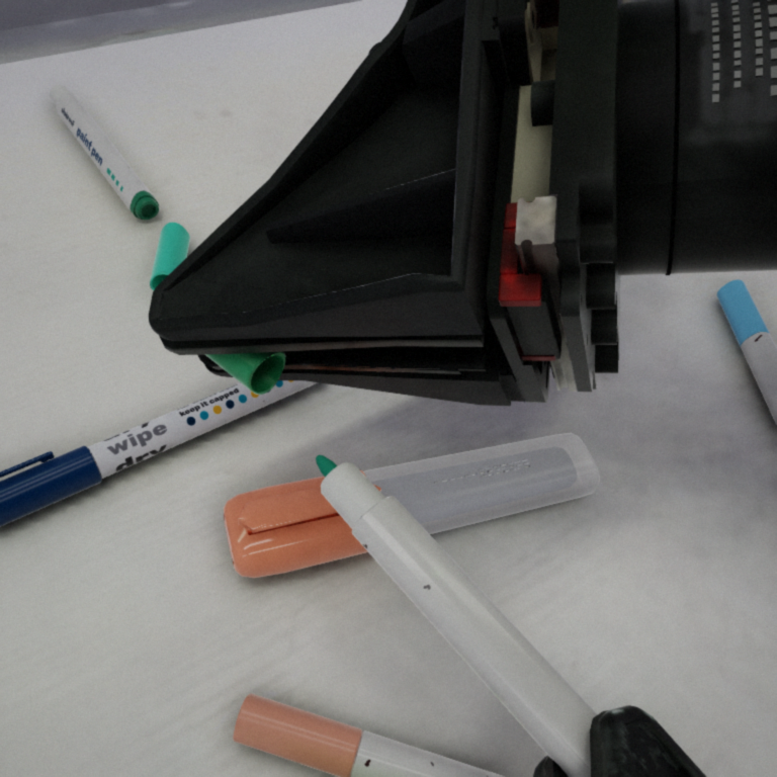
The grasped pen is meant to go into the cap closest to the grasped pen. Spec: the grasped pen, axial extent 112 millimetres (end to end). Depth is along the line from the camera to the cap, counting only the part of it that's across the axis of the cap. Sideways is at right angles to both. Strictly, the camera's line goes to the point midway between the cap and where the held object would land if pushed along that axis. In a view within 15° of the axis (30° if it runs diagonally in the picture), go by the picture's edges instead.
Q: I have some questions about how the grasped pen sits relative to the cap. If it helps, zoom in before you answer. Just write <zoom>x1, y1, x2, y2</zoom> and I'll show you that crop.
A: <zoom>210, 270, 530, 590</zoom>
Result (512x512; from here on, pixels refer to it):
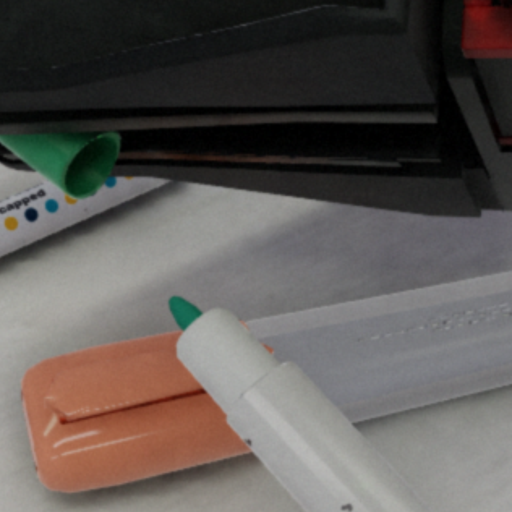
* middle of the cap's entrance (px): [91, 166]
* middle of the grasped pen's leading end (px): [171, 297]
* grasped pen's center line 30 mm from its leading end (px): [318, 460]
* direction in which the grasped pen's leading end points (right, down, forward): [-0.66, -0.66, 0.35]
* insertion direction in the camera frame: [-0.74, -0.53, 0.41]
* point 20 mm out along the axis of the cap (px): [189, 241]
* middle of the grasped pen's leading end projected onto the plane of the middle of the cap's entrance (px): [59, 208]
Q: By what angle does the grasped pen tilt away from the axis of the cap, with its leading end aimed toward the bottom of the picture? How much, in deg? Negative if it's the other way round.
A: -9
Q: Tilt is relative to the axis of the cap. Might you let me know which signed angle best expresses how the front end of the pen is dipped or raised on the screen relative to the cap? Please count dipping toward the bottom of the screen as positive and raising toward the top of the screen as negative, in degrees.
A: -9°
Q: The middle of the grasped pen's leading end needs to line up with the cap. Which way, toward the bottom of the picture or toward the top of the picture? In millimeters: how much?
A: up, 8 mm
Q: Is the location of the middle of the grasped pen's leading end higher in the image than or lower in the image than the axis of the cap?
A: lower
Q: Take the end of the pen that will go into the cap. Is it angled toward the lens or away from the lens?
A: Toward the lens
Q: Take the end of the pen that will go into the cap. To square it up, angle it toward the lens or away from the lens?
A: Away from the lens
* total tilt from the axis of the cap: 10°
